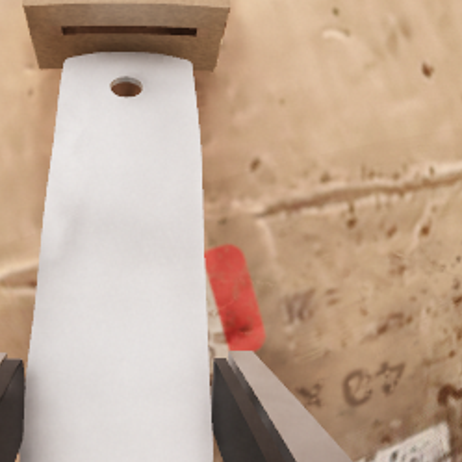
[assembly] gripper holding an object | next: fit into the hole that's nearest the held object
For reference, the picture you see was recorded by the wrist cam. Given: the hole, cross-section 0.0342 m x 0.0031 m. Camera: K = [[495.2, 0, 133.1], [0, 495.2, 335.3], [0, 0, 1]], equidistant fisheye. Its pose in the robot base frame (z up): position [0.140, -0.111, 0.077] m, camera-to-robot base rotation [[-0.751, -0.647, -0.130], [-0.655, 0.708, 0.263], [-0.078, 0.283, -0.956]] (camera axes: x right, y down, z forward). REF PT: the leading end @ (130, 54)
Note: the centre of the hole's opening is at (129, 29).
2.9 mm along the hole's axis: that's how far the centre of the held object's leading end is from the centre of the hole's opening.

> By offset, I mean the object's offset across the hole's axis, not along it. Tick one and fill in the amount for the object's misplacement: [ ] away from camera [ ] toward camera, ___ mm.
Away from camera, 6.8 mm
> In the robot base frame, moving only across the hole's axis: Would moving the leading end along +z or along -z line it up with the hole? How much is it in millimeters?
+z, 6.2 mm
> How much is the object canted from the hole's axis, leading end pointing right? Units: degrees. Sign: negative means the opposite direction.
1
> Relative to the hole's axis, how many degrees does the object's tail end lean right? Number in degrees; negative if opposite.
-1
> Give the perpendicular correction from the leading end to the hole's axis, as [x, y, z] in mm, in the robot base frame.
[1.7, -2.3, 6.2]
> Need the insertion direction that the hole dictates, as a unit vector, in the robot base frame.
[0.61, -0.67, -0.42]
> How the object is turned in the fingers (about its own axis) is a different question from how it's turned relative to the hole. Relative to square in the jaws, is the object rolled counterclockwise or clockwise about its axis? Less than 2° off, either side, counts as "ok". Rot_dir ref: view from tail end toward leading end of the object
ok
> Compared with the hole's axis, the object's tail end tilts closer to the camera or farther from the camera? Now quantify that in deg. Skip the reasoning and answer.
closer, 13°
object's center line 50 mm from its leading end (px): (123, 201)
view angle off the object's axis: 36°
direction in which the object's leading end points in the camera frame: [0.02, -0.93, 0.37]
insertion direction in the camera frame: [0.02, -0.99, 0.14]
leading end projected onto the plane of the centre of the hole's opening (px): (130, 46)
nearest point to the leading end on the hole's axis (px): (128, 37)
